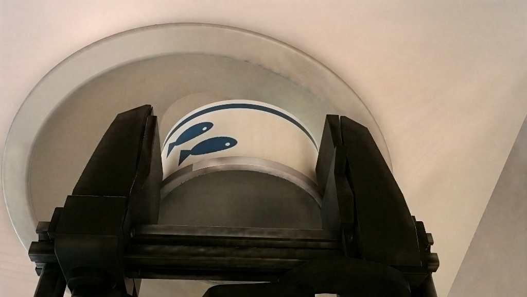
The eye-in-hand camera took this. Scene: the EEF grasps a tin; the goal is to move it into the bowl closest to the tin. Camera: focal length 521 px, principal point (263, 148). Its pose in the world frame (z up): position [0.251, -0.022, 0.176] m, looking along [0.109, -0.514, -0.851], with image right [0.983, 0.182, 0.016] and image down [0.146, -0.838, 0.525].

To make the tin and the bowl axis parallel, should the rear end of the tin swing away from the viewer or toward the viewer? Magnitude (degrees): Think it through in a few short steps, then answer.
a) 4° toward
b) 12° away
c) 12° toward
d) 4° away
If it were straight, the tin would be seen about 34° from end-on
It's seen about 46° from end-on
Its rear end leans 46 - 34 = 12° away from the viewer, so its leading end points toward the viewer
Final answer: c
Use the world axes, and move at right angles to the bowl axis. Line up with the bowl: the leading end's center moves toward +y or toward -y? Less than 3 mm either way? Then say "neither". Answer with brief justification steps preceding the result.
Move to the right ≈ -14.0 mm, along [1.00, 0.06, 0.00]
Move away from the viewer ≈ 31.9 mm, along [0.06, -1.00, 0.00]
y: -14.0 × 0.06 + 31.9 × -1.0 = -32.7 mm
Final answer: -y
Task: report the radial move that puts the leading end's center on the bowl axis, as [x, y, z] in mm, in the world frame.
[-11.9, -32.7, 0.0]
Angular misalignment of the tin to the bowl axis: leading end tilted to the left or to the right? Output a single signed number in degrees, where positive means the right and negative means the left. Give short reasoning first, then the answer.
Leading end at (240, 164)
20 mm back along its center line: (239, 205)
If it were straight, that would be at (239, 196)
The difference has a component of 1.1 px to the right
At about 2.87 px/mm, that's 1.1 / 2.87 = 0.4 mm
Its rear end leans asin(0.4 / 20) = 1° that way, so its leading end points to the left
Final answer: -1
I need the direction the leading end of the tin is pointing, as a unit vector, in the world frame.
[-0.03, 0.21, -0.98]
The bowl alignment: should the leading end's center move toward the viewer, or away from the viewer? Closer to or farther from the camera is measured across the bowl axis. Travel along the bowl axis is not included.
away
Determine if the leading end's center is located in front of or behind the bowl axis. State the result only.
in front
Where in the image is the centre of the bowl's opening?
(201, 213)
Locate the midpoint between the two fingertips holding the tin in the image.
(242, 137)
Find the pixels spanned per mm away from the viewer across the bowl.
1.9
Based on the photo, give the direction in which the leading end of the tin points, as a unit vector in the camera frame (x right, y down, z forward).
[-0.01, -0.69, 0.72]
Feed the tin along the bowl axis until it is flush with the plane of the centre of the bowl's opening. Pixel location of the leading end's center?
(241, 152)
